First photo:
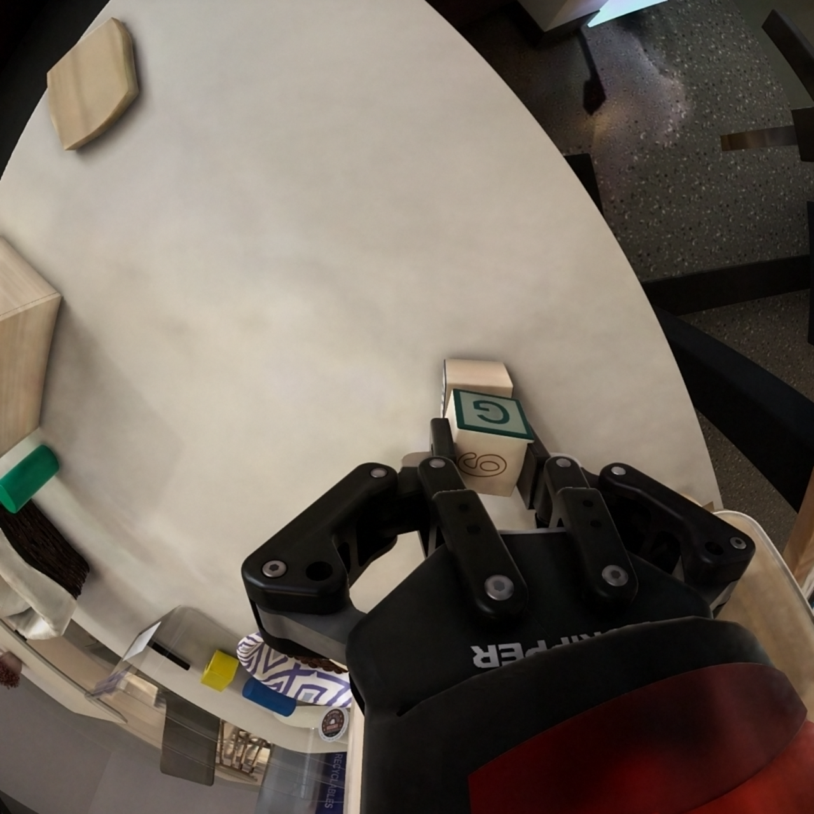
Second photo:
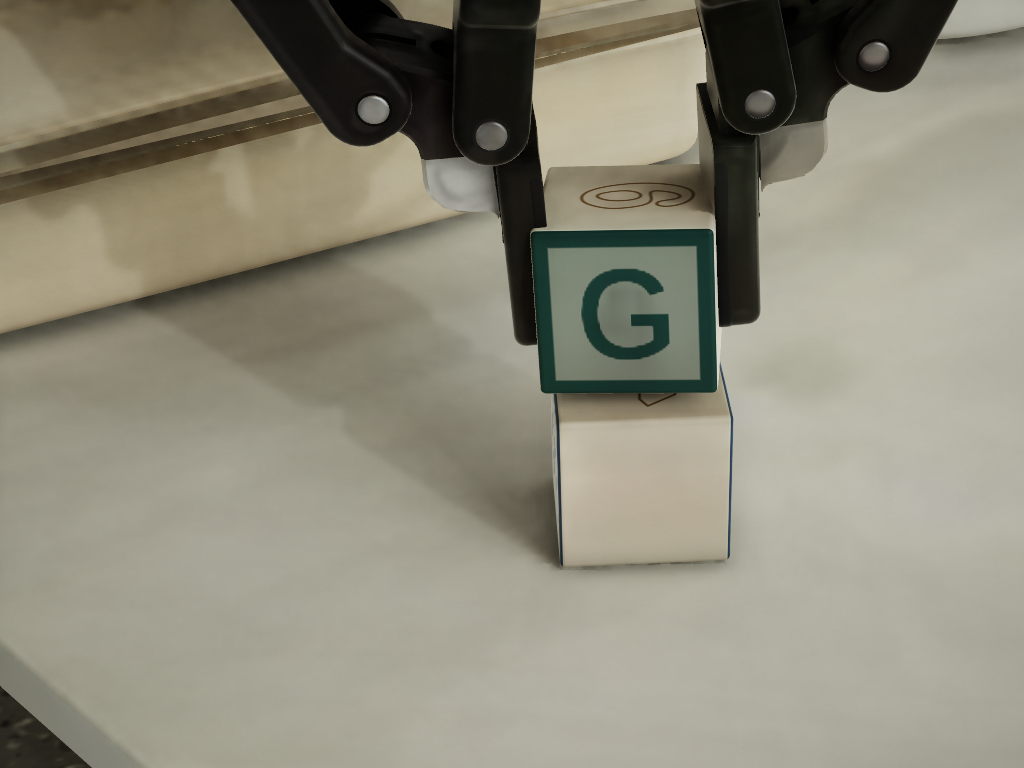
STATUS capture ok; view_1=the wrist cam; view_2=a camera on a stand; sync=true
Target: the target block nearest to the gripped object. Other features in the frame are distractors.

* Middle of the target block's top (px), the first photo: [476, 415]
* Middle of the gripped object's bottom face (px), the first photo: [477, 422]
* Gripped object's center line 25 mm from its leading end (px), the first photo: [484, 457]
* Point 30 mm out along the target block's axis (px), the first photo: [483, 452]
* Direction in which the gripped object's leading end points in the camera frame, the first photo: [0.03, -0.52, 0.86]
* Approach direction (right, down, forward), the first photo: [0.06, -0.45, 0.89]
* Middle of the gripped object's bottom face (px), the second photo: [634, 355]
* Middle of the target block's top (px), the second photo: [638, 375]
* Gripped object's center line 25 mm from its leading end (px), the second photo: [628, 223]
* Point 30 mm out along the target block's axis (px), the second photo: [637, 220]
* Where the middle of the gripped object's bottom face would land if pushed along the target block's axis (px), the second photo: [634, 370]
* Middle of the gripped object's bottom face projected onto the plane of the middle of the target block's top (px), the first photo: [477, 419]
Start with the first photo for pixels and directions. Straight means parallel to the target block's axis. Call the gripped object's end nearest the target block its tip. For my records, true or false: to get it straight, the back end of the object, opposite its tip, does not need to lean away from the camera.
True
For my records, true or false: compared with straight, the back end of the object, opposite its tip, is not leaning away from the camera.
False
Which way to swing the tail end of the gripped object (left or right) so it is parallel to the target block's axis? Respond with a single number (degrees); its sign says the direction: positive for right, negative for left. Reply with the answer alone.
-0.6
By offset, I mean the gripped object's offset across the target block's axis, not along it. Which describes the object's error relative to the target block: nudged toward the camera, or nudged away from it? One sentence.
It's nudged away from the camera.
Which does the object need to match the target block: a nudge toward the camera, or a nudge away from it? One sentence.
It needs a nudge toward the camera.
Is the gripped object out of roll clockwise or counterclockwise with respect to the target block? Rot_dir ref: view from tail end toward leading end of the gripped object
Clockwise
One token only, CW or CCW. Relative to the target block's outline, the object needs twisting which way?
CCW
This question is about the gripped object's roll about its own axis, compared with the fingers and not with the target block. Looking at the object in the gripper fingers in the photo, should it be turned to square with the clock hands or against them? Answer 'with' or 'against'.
against
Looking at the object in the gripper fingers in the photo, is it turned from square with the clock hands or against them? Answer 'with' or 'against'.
with
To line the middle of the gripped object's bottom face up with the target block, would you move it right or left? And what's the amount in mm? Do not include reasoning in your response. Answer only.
0.0 mm
